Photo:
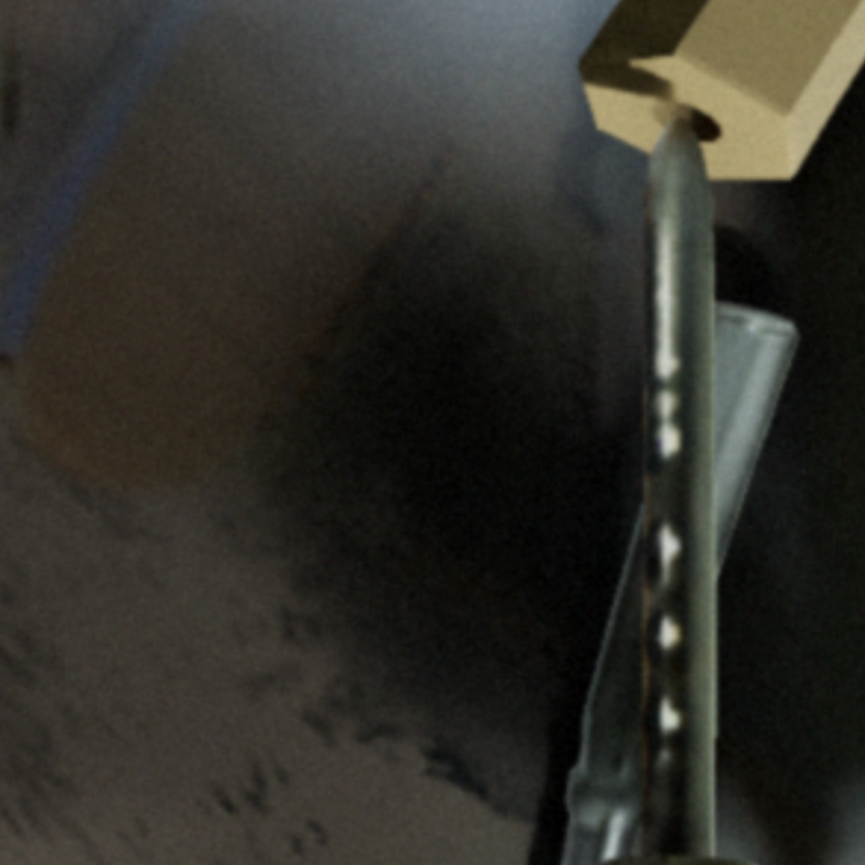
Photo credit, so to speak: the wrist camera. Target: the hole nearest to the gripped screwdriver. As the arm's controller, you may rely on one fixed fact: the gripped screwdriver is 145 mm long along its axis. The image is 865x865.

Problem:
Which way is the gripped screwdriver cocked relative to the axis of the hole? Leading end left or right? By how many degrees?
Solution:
Left, 20.2 deg

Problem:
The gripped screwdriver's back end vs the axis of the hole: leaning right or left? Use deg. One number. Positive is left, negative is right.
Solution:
-20.2

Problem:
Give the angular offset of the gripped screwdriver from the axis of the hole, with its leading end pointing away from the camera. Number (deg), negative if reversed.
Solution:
11.7

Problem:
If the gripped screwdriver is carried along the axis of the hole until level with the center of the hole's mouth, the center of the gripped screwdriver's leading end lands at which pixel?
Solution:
[694, 96]

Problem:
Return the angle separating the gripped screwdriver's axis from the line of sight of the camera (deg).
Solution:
50.8 deg

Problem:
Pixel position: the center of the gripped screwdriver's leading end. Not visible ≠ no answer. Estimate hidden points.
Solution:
[678, 121]

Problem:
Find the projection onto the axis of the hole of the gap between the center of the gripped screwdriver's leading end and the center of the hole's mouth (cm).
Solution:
0.26 cm

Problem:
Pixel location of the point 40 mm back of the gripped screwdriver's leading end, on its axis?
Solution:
[668, 643]

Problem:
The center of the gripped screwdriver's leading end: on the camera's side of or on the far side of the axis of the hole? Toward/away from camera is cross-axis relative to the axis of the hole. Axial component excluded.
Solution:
Camera's side

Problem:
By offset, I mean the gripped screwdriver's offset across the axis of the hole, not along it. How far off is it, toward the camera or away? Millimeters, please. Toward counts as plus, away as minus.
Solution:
+3.9 mm

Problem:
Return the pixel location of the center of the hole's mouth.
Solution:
[686, 121]
